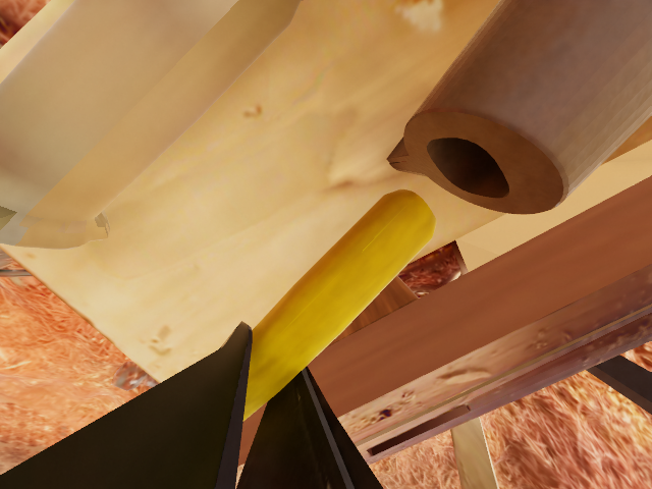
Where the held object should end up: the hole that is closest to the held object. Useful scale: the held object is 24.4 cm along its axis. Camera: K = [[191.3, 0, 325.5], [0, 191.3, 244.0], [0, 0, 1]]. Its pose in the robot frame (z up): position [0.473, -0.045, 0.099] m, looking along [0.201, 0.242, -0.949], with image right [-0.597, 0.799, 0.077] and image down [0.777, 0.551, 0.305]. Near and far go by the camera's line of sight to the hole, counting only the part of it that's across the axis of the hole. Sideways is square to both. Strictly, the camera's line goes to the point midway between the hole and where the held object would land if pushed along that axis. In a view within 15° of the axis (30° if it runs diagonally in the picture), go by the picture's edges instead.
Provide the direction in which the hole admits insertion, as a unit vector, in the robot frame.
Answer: [-1.00, 0.00, 0.00]
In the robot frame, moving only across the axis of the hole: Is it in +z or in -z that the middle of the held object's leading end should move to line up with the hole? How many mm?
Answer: +z, 10.5 mm
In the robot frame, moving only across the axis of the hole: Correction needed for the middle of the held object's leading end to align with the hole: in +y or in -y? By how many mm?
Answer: -y, 1.6 mm
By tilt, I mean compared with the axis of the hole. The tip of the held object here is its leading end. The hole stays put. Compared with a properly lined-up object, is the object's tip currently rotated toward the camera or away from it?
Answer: The tip is rotated 8.4° away from the camera.
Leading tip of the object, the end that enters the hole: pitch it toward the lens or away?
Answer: Toward the lens
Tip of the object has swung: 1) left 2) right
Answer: 2
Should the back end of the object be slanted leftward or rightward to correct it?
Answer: It should be slanted rightward.
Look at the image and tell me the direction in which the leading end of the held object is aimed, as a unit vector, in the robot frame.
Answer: [-0.99, 0.13, -0.09]
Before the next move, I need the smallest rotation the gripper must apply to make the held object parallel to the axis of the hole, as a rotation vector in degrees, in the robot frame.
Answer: [0, 5, 8]
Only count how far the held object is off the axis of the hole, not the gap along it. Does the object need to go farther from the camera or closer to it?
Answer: Closer to the camera, by 10.0 mm.
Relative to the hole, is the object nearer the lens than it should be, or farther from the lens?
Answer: Farther
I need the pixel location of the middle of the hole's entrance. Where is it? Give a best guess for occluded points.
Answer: x=464, y=170
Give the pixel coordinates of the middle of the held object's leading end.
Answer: x=419, y=205
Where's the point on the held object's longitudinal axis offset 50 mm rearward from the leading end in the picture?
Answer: x=324, y=301
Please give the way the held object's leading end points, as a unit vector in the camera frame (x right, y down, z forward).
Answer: [0.69, -0.72, -0.08]
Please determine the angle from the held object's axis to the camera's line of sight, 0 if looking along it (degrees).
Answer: 69.1°
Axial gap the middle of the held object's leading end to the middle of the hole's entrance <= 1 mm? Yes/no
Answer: no
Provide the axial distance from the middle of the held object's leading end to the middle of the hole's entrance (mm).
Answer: 12.9 mm
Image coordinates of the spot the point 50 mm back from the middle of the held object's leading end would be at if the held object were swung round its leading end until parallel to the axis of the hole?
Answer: x=335, y=303
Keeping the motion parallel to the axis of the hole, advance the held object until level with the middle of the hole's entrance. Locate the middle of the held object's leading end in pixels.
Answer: x=444, y=175
